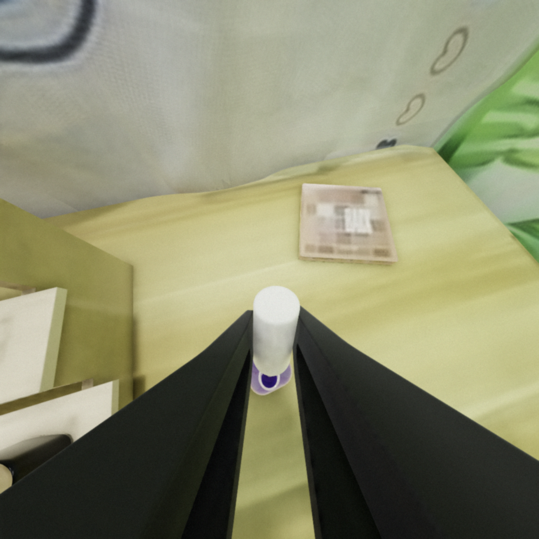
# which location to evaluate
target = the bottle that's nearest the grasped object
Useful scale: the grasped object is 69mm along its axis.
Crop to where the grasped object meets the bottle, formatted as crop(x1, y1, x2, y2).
crop(230, 330, 330, 430)
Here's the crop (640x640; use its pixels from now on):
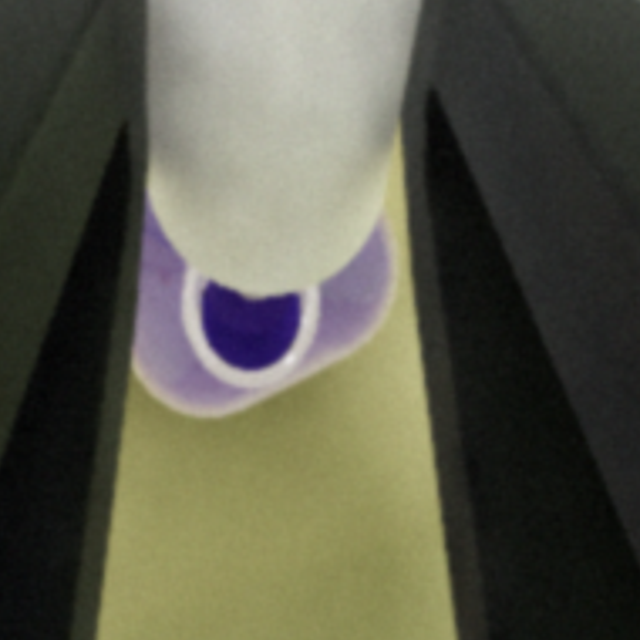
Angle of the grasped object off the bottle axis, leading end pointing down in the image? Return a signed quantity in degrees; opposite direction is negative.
26
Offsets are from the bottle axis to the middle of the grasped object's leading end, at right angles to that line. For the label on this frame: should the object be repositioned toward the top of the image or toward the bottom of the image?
Bottom
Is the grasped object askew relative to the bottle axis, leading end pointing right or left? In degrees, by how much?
2° left
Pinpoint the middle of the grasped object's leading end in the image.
(254, 279)
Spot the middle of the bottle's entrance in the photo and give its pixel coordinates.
(250, 311)
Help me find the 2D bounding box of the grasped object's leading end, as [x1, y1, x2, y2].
[232, 255, 276, 305]
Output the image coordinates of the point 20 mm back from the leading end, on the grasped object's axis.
(262, 199)
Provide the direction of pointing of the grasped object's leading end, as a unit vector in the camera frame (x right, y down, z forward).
[-0.03, 0.73, 0.68]
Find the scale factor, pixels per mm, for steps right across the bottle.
10.9
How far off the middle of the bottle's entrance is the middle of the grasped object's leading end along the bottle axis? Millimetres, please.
Unclear when looking along the axis: probably 0 to 12 mm. A side view would help.
